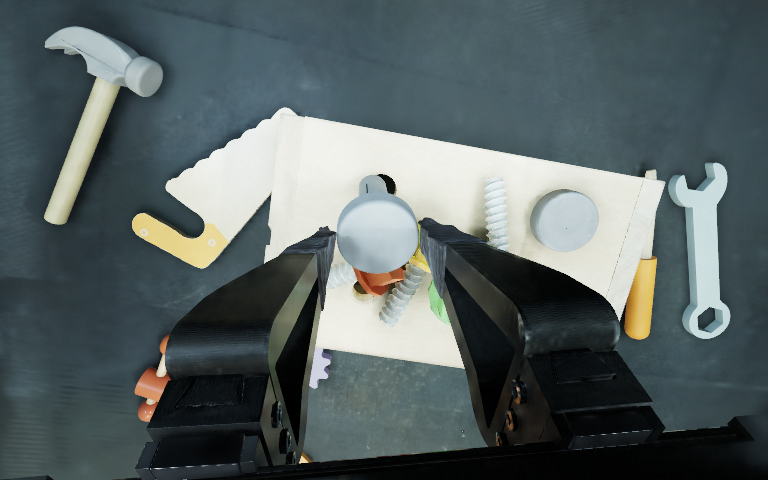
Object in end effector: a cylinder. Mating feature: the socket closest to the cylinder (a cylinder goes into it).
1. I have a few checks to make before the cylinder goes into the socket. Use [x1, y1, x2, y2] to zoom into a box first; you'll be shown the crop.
[320, 140, 420, 240]
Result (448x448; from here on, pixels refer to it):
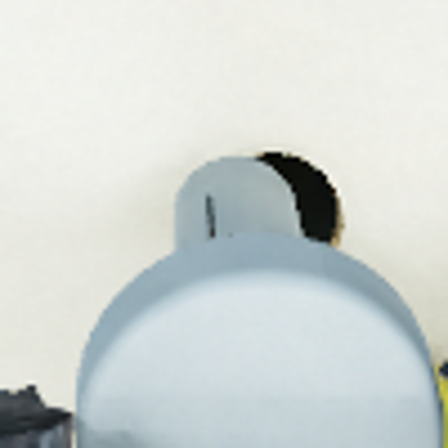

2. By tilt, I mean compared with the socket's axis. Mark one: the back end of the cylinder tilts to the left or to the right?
right

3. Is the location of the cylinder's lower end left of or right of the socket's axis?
left

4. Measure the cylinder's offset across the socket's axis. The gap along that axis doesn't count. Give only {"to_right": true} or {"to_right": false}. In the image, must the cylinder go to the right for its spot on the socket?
{"to_right": true}

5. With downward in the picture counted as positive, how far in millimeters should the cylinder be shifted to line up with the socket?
+1.4 mm

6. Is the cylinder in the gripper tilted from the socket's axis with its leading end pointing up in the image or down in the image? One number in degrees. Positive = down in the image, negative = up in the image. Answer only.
-17

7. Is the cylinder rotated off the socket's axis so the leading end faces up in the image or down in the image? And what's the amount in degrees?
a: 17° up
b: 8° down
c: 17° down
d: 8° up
a
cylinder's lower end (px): [234, 213]
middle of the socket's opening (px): [274, 222]
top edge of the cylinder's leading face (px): [234, 154]
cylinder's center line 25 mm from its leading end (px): [244, 305]
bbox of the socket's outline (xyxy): [205, 151, 343, 290]
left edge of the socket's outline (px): [205, 222]
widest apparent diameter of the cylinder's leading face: 123 px
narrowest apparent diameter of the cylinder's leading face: 114 px
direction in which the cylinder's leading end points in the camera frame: [-0.07, -0.50, 0.87]
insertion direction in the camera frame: [-0.03, -0.22, 0.98]
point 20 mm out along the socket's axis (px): [278, 239]

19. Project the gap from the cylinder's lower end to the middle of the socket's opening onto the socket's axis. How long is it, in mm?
Hard to tell from nearly end-on: about 0 to 19 mm. A side view would help.
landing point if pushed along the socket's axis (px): [234, 210]
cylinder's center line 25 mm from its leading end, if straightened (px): [233, 234]
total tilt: 17°
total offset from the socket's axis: 4.9 mm
